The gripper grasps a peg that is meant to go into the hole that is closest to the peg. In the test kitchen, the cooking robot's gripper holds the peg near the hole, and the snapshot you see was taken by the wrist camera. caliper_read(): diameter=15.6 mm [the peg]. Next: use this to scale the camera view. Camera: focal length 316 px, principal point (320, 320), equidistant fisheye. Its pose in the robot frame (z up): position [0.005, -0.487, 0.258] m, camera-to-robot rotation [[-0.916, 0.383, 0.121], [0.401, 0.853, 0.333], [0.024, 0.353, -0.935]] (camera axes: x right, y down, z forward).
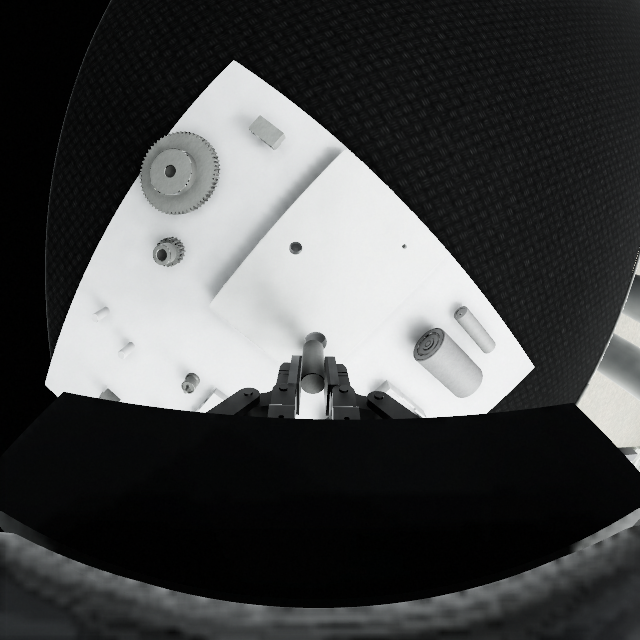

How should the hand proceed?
Shift the peg 2 mm right and 5 mm towards the camera. Then slide it straight in.
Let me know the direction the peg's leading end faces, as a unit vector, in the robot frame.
[-0.01, -0.01, -1.00]
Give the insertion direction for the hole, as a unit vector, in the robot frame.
[0.00, 0.00, -1.00]
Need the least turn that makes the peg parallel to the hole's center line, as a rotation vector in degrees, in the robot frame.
[0, -1, 0]
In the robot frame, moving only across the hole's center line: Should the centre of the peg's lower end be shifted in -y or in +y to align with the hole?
-y
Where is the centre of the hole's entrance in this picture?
(315, 342)
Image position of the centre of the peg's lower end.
(313, 348)
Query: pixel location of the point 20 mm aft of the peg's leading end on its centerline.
(313, 361)
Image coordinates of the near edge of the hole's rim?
(315, 331)
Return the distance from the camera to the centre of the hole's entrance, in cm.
23.8 cm
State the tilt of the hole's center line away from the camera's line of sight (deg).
24.7
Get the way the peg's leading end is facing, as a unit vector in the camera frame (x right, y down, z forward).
[-0.01, -0.36, 0.93]
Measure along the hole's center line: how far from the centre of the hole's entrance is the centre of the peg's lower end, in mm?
1 mm
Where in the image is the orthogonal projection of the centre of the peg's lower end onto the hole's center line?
(315, 342)
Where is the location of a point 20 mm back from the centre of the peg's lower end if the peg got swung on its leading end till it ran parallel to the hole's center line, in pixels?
(313, 361)
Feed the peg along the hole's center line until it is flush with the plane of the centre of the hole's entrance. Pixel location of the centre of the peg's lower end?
(313, 348)
